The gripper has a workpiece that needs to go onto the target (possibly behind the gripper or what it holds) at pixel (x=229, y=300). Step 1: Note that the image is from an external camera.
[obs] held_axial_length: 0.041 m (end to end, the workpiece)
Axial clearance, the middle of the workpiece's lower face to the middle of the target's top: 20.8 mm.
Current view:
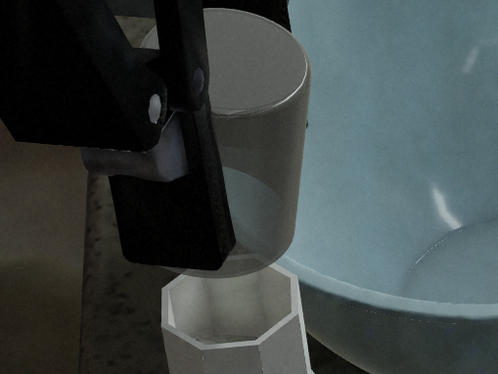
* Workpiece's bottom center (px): (206, 218)
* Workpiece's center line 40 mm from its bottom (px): (225, 61)
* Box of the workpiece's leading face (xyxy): [117, 160, 294, 278]
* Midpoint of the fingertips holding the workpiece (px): (221, 200)
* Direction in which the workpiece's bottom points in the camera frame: [-0.13, 0.74, 0.66]
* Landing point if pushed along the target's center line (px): (219, 295)
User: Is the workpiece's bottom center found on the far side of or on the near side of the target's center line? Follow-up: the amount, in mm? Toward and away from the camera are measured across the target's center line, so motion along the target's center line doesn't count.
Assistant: Far side, 2 mm
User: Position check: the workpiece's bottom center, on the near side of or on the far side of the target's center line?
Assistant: Far side
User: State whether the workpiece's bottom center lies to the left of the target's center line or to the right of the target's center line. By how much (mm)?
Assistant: Left, 2 mm
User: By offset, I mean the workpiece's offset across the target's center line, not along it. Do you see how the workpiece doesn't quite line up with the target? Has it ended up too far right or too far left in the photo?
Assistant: It's ended up too far left.
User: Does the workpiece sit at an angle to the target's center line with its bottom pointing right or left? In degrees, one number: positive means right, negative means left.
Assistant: -12
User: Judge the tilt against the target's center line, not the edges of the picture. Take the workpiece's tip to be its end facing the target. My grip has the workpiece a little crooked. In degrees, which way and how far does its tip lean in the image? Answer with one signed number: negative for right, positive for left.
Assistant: 12°
